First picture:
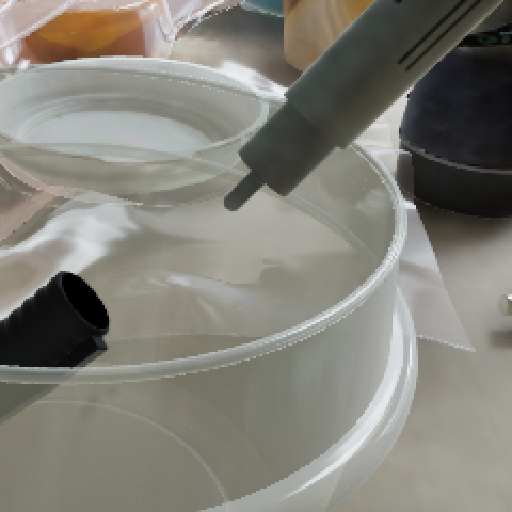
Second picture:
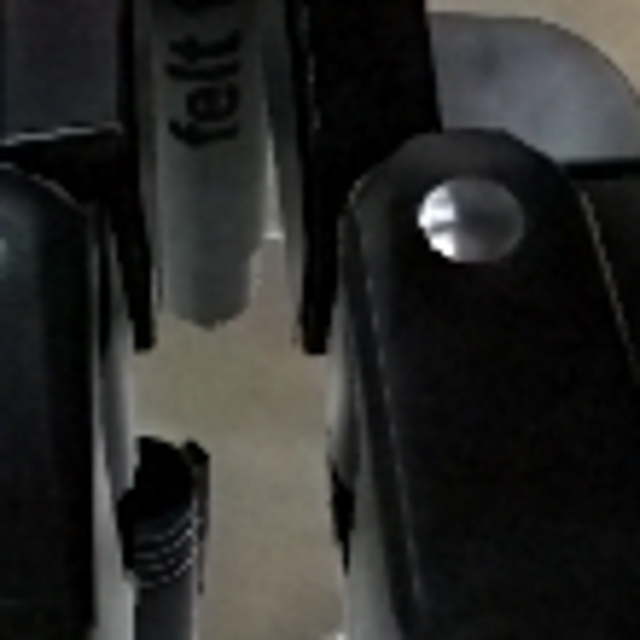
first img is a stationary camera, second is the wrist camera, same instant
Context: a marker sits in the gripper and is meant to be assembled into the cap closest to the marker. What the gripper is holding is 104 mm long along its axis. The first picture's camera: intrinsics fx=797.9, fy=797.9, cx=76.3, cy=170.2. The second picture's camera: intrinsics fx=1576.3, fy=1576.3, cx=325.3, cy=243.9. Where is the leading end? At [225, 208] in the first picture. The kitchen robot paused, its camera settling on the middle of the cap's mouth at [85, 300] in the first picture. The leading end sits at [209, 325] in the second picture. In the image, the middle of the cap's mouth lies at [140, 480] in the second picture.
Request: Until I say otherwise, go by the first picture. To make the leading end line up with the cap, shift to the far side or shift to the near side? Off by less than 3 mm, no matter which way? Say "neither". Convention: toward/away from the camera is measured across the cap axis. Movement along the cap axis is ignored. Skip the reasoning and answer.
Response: far side
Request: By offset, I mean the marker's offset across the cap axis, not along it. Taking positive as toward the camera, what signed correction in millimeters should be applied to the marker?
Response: -7 mm
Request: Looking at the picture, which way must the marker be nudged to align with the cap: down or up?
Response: Up
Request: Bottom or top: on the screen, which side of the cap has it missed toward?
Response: bottom
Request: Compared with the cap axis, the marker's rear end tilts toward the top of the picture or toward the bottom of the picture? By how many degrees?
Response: 6° up
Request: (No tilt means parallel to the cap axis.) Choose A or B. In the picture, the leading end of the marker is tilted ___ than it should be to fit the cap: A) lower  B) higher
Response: A
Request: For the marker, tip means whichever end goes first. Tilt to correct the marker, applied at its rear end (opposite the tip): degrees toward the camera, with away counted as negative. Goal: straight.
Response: -3°
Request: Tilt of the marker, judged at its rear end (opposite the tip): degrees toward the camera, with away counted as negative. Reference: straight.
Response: 3°
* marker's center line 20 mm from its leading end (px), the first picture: [330, 105]
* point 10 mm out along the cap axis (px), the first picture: [131, 263]
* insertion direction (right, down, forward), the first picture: [-0.72, 0.63, 0.29]
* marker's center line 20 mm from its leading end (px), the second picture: [205, 199]
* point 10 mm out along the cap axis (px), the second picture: [137, 426]
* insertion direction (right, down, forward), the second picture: [-0.05, 0.67, 0.74]
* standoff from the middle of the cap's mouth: 28 mm
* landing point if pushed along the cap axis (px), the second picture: [210, 490]
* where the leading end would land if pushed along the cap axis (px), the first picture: [79, 324]
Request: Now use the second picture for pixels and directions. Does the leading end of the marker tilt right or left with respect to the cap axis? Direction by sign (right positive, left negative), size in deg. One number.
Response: 1
